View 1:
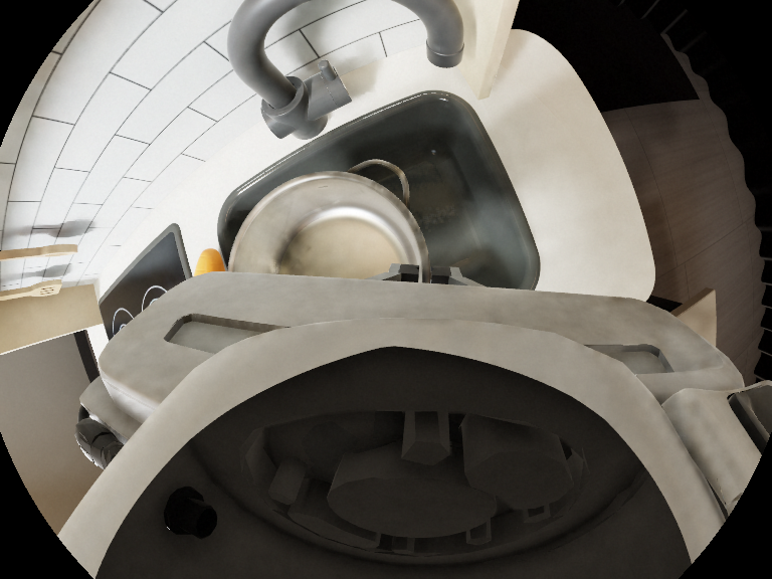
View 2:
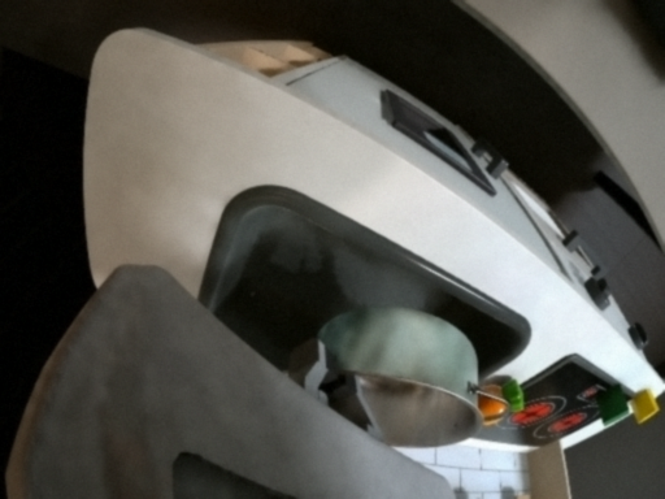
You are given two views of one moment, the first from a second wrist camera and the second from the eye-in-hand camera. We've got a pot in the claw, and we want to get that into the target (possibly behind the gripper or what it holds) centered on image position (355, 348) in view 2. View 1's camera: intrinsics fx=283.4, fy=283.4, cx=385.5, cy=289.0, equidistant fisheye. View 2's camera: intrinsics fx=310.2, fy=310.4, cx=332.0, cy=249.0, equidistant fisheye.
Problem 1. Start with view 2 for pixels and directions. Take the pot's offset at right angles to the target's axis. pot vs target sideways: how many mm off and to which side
29 mm, right

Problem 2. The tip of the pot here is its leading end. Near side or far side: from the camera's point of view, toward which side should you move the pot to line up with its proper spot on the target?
Far side

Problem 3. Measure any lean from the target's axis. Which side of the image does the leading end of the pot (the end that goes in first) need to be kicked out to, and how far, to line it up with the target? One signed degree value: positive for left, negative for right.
9°

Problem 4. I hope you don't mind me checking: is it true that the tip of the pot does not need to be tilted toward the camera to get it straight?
Yes
